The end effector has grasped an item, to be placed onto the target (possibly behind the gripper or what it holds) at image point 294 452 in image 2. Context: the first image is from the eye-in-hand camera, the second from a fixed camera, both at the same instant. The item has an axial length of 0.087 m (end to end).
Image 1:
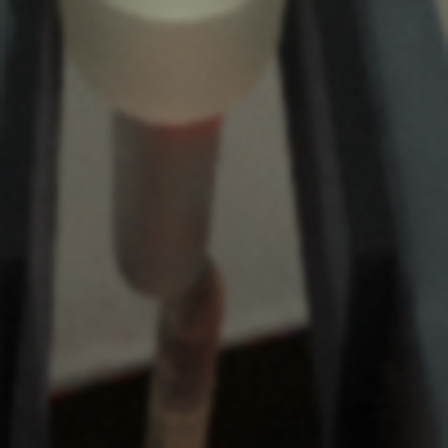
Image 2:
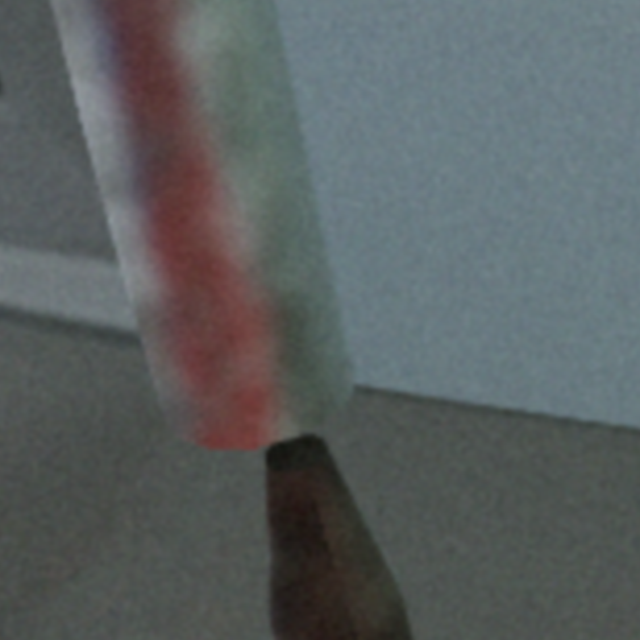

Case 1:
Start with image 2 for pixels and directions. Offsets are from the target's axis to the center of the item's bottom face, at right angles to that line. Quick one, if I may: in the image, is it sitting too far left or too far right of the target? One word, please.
left
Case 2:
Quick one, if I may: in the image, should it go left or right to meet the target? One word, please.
right
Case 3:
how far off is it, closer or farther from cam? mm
farther, 4.8 mm
